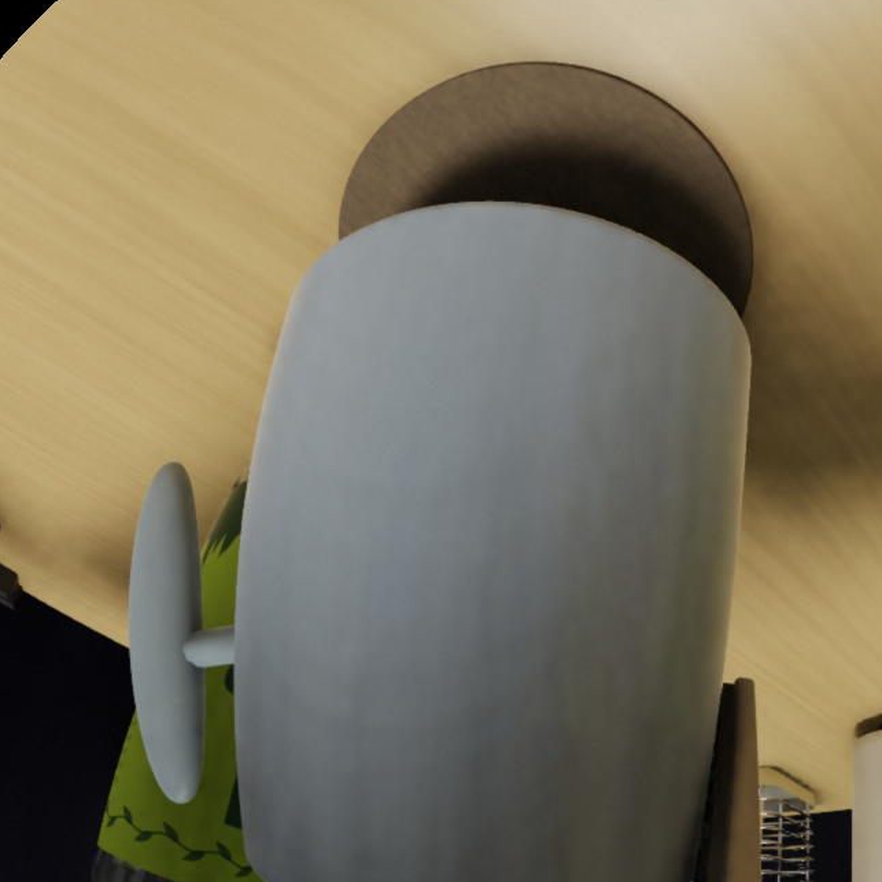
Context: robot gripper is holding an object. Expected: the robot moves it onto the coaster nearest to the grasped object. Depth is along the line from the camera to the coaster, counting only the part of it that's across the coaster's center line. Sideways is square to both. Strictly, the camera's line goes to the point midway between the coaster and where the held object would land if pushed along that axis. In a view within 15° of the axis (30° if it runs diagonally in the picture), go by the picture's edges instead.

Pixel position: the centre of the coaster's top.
(531, 270)
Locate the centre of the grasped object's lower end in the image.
(516, 356)
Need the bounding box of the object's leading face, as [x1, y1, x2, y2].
[293, 195, 750, 443]
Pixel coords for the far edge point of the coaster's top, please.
(467, 406)
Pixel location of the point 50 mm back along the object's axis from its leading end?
(482, 609)
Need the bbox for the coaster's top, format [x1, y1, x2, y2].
[336, 63, 752, 423]
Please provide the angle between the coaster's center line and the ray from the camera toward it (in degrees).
32°
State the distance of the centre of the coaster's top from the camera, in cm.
15.1 cm
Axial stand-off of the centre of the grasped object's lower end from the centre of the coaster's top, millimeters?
33.4 mm
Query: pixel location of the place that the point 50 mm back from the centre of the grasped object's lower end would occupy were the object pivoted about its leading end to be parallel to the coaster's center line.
(433, 564)
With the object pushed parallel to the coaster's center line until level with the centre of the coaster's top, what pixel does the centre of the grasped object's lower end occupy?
(553, 277)
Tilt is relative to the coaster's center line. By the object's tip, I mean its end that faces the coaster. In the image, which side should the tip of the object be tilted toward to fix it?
Right
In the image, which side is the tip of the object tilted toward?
Left
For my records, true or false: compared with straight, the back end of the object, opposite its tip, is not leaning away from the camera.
False
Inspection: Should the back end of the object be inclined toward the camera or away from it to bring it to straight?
The back end should be inclined 19° toward the camera.
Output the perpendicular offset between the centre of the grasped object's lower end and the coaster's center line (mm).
5.6 mm
